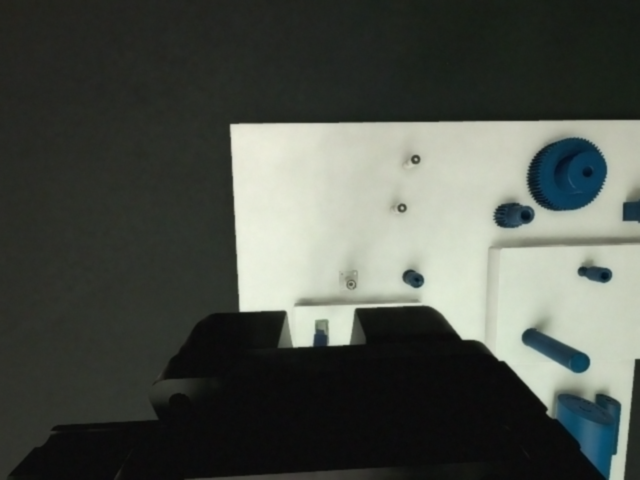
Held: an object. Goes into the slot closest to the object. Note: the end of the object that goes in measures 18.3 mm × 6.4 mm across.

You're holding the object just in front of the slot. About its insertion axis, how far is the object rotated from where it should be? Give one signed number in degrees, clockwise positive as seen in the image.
+8.4°
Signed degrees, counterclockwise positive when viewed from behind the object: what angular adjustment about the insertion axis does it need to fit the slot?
+8.4
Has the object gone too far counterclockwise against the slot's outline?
No
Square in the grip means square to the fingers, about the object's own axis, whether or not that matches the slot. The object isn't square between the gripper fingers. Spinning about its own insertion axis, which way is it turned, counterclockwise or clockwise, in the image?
clockwise
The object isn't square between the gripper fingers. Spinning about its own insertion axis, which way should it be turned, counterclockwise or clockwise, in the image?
counterclockwise
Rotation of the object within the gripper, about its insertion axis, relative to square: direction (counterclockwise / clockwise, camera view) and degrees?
clockwise, 8.8°
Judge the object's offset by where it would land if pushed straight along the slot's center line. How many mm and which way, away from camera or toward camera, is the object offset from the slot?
9 mm toward the camera.
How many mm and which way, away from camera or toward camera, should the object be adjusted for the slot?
9 mm away from the camera.
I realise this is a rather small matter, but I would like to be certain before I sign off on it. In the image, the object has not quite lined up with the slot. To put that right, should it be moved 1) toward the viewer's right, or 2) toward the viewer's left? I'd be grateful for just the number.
1
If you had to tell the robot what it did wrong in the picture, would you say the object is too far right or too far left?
I'd say it's too far left.
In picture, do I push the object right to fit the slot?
Yes
